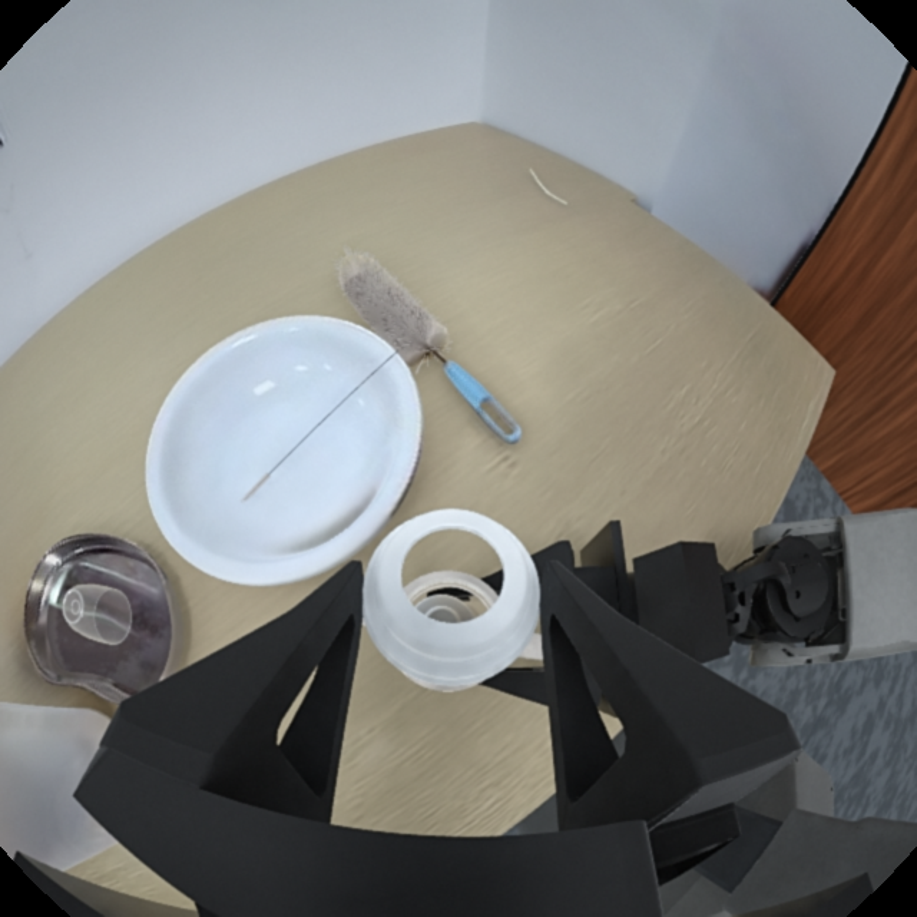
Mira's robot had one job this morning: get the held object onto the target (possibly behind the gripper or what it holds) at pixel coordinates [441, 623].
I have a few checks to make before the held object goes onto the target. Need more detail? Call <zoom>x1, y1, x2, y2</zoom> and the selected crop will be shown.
<zoom>310, 490, 560, 740</zoom>
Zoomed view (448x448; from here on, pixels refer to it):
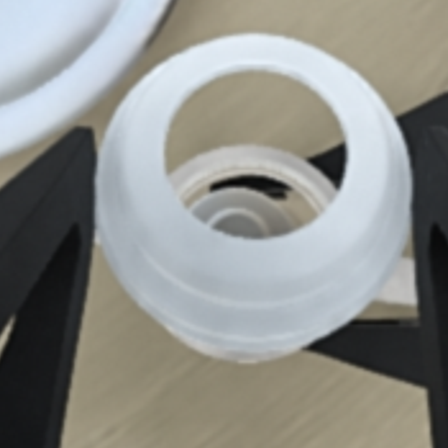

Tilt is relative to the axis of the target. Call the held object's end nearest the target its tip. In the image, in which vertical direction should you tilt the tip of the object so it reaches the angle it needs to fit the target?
Up

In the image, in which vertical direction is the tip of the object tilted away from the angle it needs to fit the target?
Down

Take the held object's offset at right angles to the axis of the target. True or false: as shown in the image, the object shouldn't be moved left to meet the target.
False

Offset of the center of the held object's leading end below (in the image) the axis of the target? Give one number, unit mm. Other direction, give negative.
-7

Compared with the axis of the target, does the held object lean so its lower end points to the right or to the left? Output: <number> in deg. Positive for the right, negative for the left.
0

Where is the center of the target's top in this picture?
(236, 240)

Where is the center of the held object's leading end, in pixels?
(252, 194)

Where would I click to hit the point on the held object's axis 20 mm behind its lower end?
(256, 156)

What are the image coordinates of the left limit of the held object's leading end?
(96, 189)

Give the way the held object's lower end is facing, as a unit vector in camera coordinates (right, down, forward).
[-0.04, 0.57, 0.82]

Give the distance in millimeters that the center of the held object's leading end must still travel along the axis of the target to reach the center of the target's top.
Hard to tell when looking along the axis: probably 2 to 16 mm. A side view would settle it.

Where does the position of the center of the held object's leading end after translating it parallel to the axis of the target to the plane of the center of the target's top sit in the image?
(251, 201)

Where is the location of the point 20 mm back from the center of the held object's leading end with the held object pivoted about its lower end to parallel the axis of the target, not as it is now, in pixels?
(256, 177)
